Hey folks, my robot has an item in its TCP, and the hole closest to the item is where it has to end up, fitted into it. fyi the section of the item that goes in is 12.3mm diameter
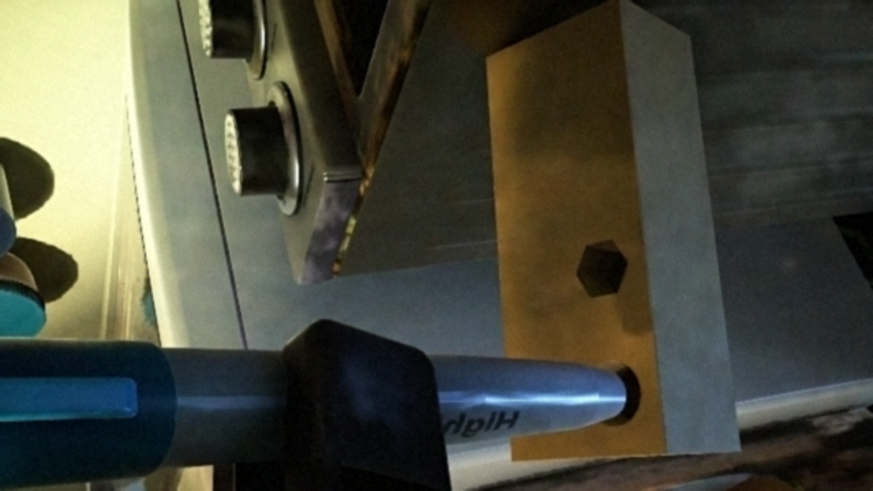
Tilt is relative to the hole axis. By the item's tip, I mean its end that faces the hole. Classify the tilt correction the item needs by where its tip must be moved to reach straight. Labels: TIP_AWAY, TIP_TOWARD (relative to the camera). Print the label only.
TIP_TOWARD

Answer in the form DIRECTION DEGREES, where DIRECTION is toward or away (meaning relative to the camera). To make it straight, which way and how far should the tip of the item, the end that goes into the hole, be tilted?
toward 2

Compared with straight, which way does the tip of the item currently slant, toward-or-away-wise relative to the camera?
Away from the camera

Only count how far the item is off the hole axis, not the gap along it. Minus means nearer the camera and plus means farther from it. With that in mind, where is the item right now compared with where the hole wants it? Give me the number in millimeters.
-7.2 mm

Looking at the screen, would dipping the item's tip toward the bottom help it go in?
Yes

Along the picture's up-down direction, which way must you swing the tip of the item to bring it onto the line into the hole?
Downward

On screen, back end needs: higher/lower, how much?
Higher, 2°
